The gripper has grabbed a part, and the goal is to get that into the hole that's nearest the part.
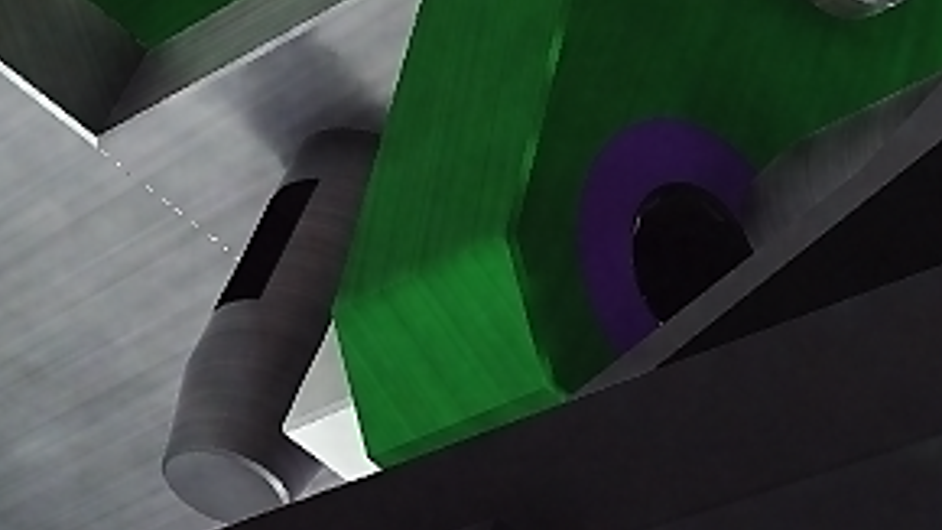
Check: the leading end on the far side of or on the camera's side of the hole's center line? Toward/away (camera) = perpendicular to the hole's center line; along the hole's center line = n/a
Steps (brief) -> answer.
Leading end at (773, 226), hole at (694, 267)
Gap along the axis ≈ 2.6 mm
Pushed straight in, it lands at (742, 240)
Its miss has a component of 54.4 px away from the camera
Scale that way ≈ 11.5 px/mm
Offset = 54.4 / 11.5 = 4.7 mm
So: Far side

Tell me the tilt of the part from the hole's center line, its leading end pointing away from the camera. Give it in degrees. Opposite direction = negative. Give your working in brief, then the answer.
Leading end at (773, 226)
10 mm back along its center line: (897, 170)
If it were straight, that would be at (897, 171)
The difference has a component of 0.8 px away from the camera
At about 10.79 px/mm, that's 0.8 / 10.79 = 0.1 mm
Its tail end leans asin(0.1 / 10) = 1° that way, so its leading end points towards the camera
So: -1

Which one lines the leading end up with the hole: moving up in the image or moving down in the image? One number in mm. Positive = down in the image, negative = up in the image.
+0.3

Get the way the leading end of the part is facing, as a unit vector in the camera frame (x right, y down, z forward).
[-0.75, 0.40, 0.54]
